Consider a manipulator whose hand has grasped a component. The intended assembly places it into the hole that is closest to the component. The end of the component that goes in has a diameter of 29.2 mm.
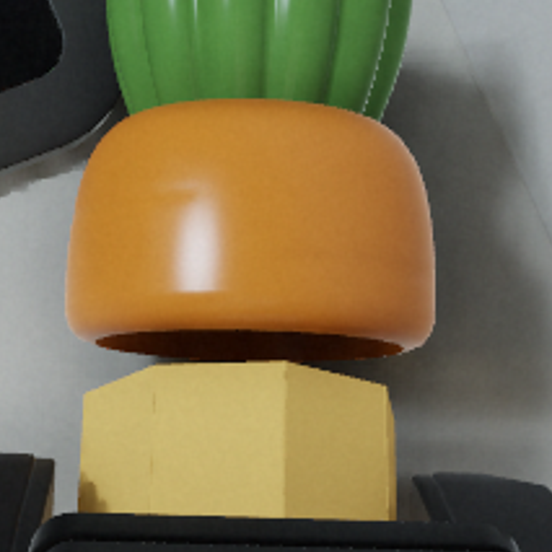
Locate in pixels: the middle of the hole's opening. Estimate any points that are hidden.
(249, 346)
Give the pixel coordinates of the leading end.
(242, 406)
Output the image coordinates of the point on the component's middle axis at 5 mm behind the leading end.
(241, 456)
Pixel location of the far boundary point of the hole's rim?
(248, 360)
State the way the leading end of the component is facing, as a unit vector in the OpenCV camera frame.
[0.01, -0.92, 0.40]
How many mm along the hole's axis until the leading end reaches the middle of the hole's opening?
5.9 mm
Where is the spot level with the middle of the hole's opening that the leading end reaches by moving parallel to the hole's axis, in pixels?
(244, 346)
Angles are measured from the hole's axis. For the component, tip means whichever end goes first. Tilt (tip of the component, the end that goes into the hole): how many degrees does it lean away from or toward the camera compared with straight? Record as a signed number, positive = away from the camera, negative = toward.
12°
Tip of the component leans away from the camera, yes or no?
Yes
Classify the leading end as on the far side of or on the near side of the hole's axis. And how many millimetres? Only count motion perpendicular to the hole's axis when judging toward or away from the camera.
Hard to tell from this view: probably between 4.0 mm to the near side and 7.0 mm to the far side. A closer look or another angle would help.
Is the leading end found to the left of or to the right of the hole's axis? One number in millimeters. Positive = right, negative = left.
-0.5
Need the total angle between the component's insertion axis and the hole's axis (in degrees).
12°
